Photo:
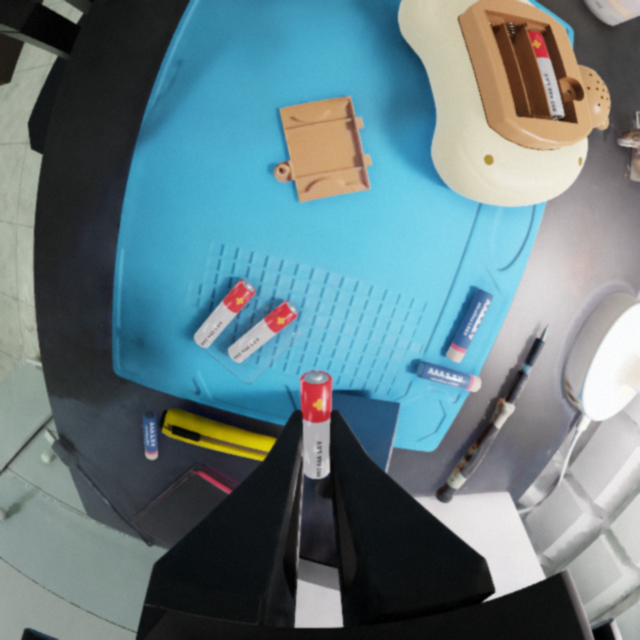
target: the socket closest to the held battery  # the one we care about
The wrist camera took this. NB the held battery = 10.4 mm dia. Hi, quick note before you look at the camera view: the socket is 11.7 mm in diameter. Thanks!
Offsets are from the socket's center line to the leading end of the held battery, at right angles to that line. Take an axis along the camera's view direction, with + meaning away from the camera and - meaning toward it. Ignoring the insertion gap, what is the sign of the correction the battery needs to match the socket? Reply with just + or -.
-

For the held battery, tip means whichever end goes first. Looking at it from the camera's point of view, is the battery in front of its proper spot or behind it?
behind

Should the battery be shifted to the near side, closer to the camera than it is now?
Yes

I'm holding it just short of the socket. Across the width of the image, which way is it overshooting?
To the left.
